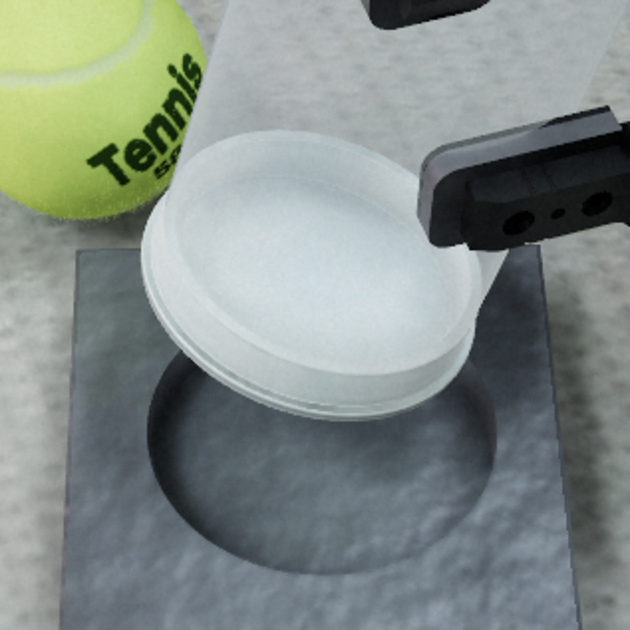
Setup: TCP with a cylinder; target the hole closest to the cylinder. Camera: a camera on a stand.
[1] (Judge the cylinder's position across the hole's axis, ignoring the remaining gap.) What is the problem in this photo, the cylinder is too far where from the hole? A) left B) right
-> A
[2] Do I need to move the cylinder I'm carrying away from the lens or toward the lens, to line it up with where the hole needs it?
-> I need to move it toward the lens.
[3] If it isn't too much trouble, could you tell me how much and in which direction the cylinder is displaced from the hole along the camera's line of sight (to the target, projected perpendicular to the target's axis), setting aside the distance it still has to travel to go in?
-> 17 mm away from the camera
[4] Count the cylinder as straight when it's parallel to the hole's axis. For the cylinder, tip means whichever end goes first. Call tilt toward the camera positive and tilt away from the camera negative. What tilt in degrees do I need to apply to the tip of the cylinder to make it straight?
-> -4°
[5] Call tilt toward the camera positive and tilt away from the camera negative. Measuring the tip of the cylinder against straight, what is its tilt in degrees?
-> +4°
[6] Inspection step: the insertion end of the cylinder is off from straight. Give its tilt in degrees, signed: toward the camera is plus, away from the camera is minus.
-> 4°
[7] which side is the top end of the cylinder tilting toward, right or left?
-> right
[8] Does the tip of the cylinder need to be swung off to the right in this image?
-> Yes.
